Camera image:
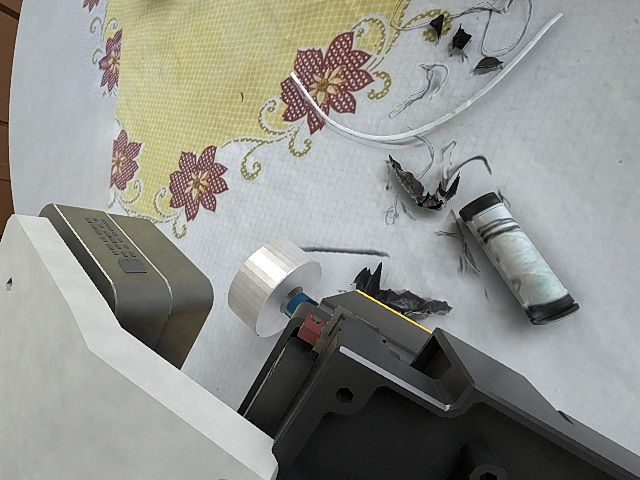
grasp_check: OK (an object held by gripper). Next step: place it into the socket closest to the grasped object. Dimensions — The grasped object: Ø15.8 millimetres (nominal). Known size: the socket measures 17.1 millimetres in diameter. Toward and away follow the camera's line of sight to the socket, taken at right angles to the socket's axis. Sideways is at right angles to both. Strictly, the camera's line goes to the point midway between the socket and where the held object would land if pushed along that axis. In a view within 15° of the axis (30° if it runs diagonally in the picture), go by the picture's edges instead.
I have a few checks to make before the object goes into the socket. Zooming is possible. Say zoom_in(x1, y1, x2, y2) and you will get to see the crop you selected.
zoom_in(250, 260, 350, 360)
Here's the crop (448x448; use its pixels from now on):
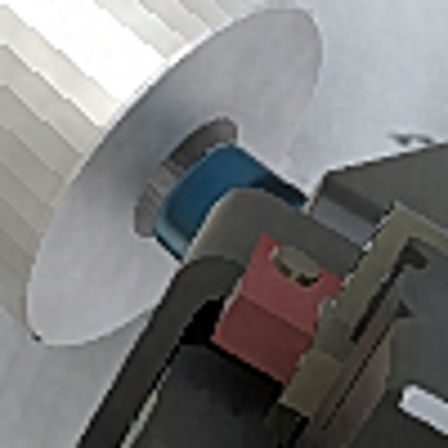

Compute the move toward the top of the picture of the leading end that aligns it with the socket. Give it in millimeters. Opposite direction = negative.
+0.4

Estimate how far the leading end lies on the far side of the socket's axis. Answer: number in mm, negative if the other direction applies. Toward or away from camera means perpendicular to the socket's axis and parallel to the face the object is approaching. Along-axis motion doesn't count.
+3.4

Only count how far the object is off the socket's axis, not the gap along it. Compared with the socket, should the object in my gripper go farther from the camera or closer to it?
It should go closer to the camera.

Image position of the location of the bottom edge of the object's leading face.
[157, 241]

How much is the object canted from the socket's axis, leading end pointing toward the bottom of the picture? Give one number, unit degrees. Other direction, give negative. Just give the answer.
0

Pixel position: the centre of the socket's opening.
[186, 177]

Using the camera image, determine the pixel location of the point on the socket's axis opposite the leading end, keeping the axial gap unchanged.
[192, 182]

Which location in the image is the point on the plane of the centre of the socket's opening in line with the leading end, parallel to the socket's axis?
[192, 187]

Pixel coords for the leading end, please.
[198, 192]
